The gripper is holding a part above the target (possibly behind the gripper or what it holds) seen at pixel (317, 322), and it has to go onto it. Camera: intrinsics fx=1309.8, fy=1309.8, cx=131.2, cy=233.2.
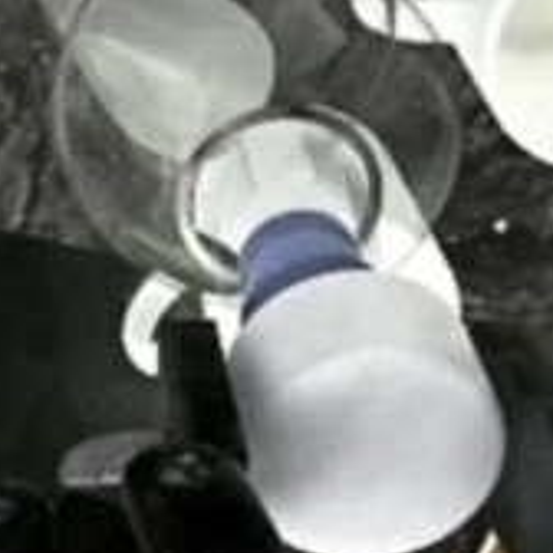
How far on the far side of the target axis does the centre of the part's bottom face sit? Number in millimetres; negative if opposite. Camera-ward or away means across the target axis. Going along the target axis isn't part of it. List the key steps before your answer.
Leading end at (346, 375), target at (317, 322)
Gap along the axis ≈ 8.4 mm
Pushed straight on, it lands at (335, 338)
Its miss has a component of 20.2 px further from the camera
Scale that way ≈ 6.17 px/mm
Offset = 20.2 / 6.17 = 3.3 mm
So: 3.3
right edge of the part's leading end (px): (469, 340)
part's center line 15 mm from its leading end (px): (370, 450)
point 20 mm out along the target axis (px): (344, 416)
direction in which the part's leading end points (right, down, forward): [-0.05, -0.49, 0.87]
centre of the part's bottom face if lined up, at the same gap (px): (328, 359)
